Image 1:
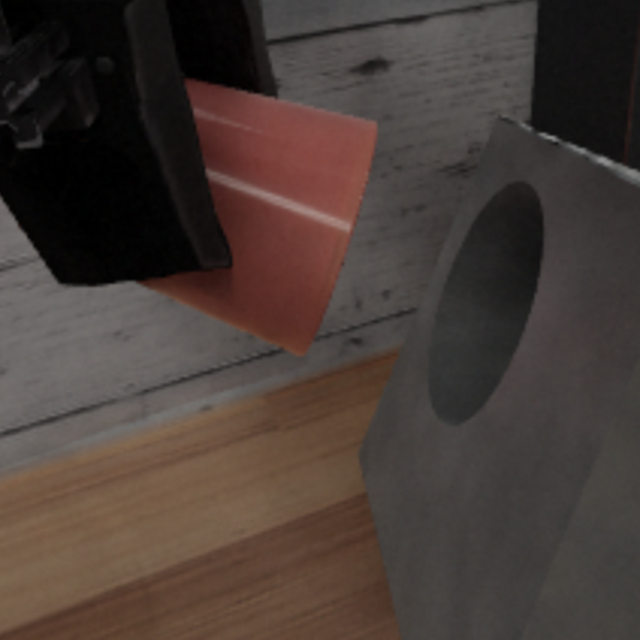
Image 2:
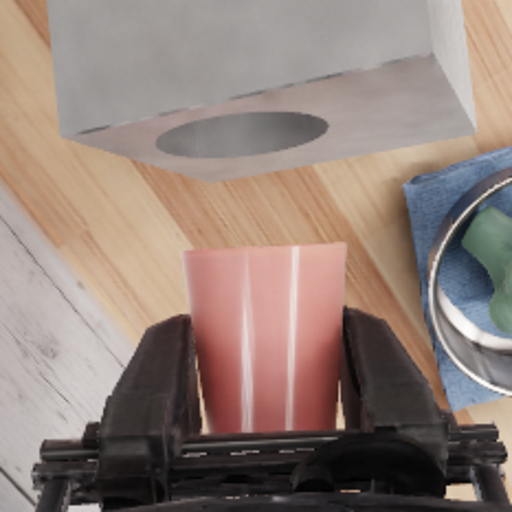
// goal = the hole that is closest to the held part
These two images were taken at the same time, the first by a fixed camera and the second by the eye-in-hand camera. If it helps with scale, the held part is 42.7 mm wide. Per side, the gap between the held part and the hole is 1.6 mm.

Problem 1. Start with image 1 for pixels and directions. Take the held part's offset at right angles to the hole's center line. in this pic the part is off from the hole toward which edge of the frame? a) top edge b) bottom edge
a

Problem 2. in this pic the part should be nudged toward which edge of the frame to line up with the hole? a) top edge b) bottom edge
b

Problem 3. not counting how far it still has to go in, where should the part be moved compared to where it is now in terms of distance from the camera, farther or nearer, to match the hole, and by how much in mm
farther, 4 mm

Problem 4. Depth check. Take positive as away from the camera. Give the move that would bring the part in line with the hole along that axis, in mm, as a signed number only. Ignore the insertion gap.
+4

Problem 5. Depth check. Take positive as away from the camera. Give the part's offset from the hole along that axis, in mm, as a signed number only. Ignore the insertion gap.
-4

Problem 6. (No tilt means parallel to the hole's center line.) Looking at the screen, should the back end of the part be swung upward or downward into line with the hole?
upward

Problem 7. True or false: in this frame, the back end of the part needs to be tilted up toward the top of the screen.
True

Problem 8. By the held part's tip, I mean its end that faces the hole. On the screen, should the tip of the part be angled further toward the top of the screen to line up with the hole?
No

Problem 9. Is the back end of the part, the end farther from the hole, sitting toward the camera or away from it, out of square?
Away from it

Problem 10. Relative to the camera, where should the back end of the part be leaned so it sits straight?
Toward the camera
